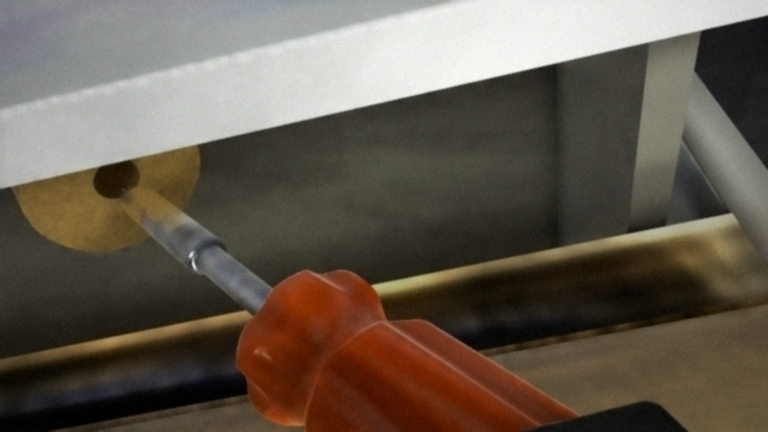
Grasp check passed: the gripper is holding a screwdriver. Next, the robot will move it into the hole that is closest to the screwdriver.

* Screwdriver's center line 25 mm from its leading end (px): [154, 213]
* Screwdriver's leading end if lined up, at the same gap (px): [123, 188]
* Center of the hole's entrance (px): [117, 179]
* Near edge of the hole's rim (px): [105, 162]
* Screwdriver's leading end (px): [125, 189]

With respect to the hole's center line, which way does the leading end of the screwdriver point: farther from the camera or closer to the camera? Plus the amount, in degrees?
13 deg farther

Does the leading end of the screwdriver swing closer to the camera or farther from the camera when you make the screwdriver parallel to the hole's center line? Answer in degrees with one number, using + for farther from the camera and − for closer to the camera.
-13
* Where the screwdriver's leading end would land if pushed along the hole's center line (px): [118, 179]
